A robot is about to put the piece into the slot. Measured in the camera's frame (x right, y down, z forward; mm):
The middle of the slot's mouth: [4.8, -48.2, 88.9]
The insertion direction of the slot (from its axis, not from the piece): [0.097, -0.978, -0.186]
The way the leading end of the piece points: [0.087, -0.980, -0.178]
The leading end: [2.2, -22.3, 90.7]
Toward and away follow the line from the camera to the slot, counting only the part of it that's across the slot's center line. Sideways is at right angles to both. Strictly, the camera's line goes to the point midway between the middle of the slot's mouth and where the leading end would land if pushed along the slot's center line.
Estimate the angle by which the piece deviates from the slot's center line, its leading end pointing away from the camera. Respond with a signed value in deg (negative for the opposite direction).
0
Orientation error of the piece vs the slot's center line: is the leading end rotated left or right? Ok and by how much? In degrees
Left, 1°
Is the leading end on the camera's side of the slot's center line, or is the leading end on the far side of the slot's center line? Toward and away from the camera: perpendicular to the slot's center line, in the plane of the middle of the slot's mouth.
Camera's side
